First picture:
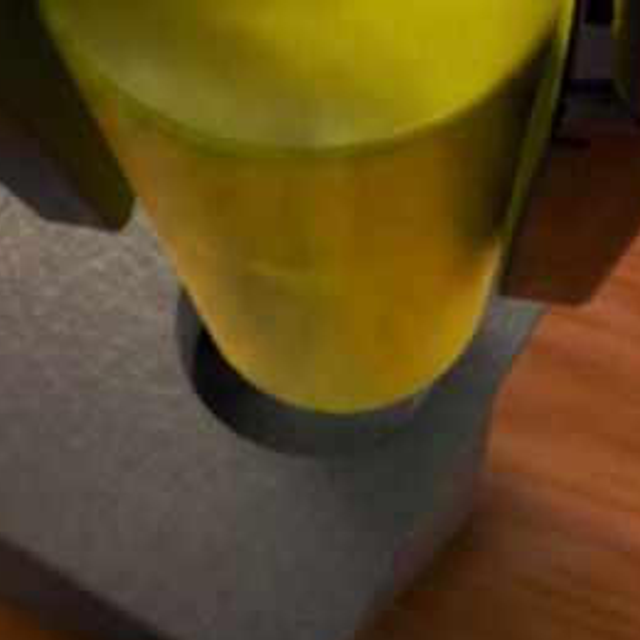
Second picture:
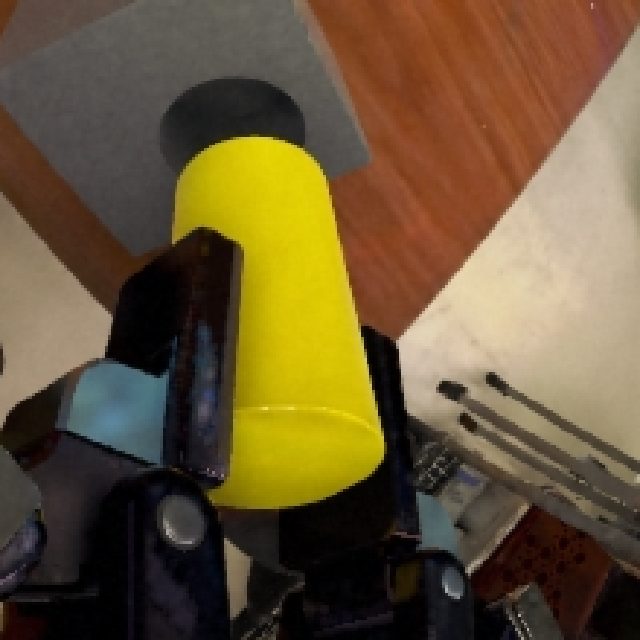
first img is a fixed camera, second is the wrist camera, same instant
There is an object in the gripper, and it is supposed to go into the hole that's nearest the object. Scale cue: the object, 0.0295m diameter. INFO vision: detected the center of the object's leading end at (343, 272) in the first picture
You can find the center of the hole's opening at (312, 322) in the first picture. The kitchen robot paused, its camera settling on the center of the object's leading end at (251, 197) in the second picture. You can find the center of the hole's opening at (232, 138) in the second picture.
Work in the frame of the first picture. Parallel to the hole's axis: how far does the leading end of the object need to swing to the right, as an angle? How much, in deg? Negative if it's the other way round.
-5

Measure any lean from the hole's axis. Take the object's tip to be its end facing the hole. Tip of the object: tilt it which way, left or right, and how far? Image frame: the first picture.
5° to the left

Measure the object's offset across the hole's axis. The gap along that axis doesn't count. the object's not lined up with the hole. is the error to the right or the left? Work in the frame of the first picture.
to the right

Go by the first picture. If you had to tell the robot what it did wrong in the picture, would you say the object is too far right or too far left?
I'd say it's too far right.

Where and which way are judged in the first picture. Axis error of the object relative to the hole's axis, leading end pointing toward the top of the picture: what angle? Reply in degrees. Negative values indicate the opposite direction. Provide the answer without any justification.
-3

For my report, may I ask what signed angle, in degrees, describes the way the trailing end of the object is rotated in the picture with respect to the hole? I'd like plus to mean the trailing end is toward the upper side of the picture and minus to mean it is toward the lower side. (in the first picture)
+3°

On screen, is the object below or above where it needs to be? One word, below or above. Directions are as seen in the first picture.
above
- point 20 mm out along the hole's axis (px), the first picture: (319, 275)
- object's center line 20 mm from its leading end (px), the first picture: (335, 194)
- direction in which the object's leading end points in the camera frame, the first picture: [-0.02, 0.18, 0.98]
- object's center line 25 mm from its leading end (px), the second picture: (258, 290)
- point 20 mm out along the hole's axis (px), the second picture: (239, 203)
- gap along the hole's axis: 0.0180 m
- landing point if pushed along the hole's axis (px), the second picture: (244, 139)
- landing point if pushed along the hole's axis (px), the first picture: (333, 315)

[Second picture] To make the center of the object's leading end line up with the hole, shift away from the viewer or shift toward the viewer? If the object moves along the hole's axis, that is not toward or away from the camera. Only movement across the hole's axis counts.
toward

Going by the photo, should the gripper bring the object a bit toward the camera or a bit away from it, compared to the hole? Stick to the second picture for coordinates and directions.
A bit toward the camera, 0.8 mm.

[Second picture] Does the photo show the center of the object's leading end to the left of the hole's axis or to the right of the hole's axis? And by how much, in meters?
0.0025 m right

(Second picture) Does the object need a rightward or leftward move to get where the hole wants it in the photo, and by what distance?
Leftward, 2.5 mm
